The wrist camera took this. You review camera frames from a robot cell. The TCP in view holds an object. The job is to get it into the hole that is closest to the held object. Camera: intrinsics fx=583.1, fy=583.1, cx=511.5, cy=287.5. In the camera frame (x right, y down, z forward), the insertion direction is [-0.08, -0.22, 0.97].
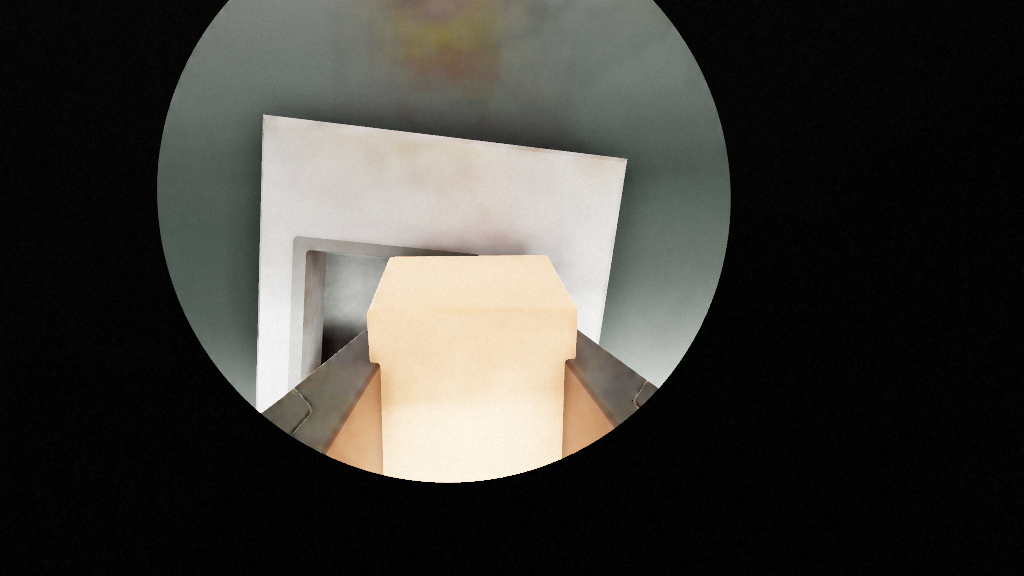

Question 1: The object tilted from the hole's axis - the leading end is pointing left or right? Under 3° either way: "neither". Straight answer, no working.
neither

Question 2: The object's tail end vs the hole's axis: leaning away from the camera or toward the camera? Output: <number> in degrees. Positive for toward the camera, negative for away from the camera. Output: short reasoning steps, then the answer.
Leading end at (470, 328)
30 mm back along its center line: (474, 390)
If it were straight, that would be at (472, 375)
The difference has a component of 14.1 px away from the camera
At about 5.22 px/mm, that's 14.1 / 5.22 = 2.7 mm
Its tail end leans asin(2.7 / 30) = 5° that way, so its leading end points toward the camera
Answer: -5

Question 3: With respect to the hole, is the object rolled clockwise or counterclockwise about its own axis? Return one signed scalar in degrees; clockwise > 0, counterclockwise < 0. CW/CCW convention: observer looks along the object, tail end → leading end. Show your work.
Across its leading end, its midline runs from (393, 329) to (545, 326)
Matched to the hole, that would run from (393, 321) to (545, 334)
So it's rolled about 6° counterclockwise
Answer: -6

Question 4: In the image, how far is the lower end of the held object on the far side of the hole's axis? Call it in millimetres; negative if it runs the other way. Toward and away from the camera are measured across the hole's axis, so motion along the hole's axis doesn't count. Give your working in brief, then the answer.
Leading end at (470, 328), hole at (382, 332)
Gap along the axis ≈ 2.4 mm
Pushed straight in, it lands at (470, 325)
Its miss has a component of 24.1 px toward the camera
Scale that way ≈ 4.11 px/mm
Offset = 24.1 / 4.11 = 5.9 mm
Answer: -5.9
